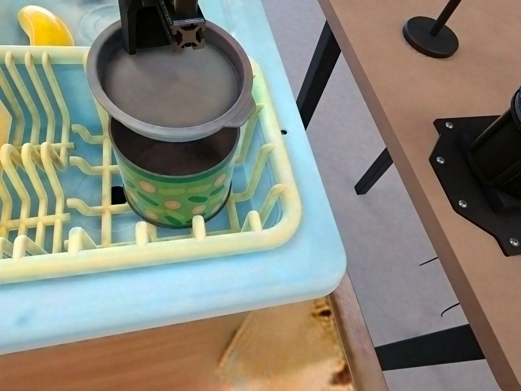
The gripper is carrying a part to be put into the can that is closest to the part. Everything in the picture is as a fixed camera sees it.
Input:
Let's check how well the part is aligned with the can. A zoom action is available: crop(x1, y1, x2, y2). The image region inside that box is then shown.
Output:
crop(100, 0, 330, 230)
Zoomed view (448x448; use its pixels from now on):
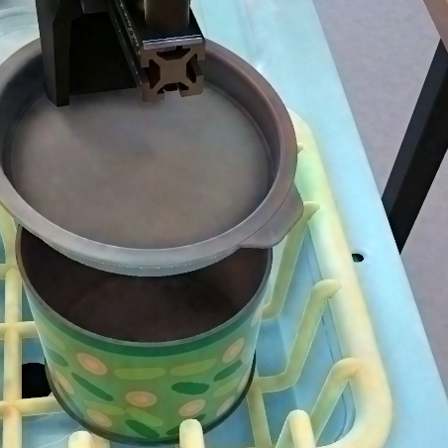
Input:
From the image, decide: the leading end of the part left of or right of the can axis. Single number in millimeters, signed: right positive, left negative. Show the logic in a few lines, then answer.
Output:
Lower end at [144, 165], can at [148, 242]
Gap along the axis ≈ 26.1 mm
Pushed straight in, it lands at [147, 243]
Its miss has a component of 1.2 px left
Scale that way ≈ 4.02 px/mm
Offset = 1.2 / 4.02 = 0.3 mm
So: -0.3
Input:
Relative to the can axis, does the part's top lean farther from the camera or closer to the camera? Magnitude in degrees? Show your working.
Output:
If it were straight, the part would be seen about 47° from end-on
It's seen about 42° from end-on
Its top leans 47 - 42 = 5° closer to the camera, so its lower end points farther from the camera
So: Closer, 5°
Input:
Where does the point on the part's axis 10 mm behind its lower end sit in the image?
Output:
[143, 131]
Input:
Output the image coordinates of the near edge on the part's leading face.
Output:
[149, 277]
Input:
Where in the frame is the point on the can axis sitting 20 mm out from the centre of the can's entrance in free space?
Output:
[146, 184]
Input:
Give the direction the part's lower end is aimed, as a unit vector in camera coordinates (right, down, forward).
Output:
[-0.20, 0.41, 0.89]
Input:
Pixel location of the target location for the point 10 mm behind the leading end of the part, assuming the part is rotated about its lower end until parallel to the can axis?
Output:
[142, 128]
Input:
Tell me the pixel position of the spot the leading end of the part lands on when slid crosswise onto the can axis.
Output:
[145, 163]
